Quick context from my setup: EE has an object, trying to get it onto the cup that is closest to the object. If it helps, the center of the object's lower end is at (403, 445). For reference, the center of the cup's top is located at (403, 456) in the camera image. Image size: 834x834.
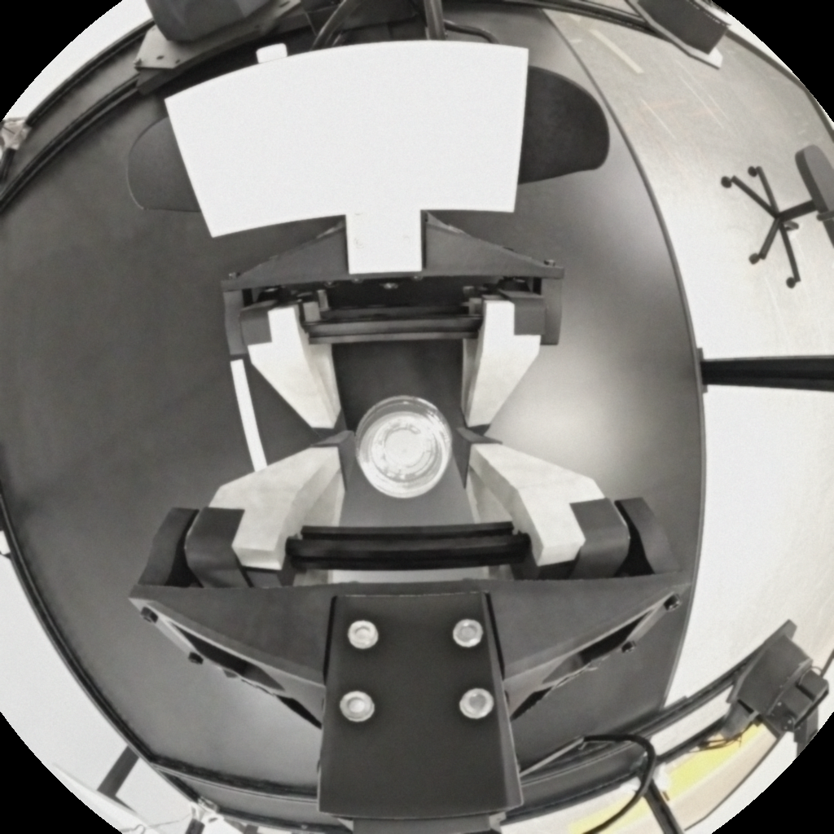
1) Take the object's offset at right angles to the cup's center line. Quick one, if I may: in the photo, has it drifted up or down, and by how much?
Up, 5.9 mm
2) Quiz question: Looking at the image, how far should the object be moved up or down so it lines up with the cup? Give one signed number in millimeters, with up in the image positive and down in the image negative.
-5.9 mm
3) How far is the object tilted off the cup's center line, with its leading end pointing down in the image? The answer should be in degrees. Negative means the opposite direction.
-3.9
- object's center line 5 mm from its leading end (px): (403, 448)
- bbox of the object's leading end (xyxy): [355, 396, 452, 492]
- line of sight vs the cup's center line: 12.0 degrees
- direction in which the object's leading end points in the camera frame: [-0.04, -0.17, 0.99]
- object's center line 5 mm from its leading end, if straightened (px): (403, 447)
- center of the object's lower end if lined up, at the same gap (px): (403, 457)
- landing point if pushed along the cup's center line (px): (403, 444)
